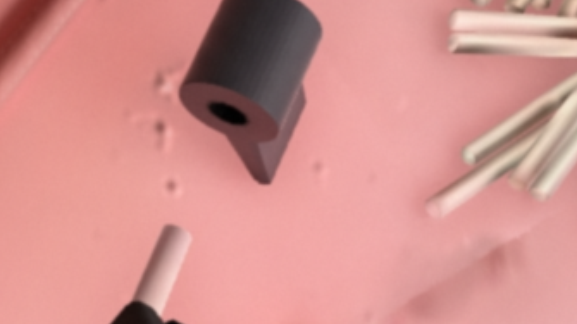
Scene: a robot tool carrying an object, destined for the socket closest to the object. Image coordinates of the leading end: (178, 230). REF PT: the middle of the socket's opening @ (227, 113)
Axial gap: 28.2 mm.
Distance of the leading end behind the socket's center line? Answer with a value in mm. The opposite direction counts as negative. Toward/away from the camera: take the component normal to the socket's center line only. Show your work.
Leading end at (178, 230), socket at (227, 113)
Gap along the axis ≈ 28.2 mm
Pushed straight in, it lands at (246, 81)
Its miss has a component of 37.3 px toward the viewer
Scale that way ≈ 2.4 px/mm
Offset = 37.3 / 2.4 = 15.5 mm
Answer: -15.5
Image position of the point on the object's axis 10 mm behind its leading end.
(154, 287)
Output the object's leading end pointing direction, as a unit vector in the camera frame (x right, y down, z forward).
[0.38, -0.88, 0.28]
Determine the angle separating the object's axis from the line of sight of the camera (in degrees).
73°
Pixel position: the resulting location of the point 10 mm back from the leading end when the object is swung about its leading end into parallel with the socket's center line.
(152, 286)
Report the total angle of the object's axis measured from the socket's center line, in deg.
3°
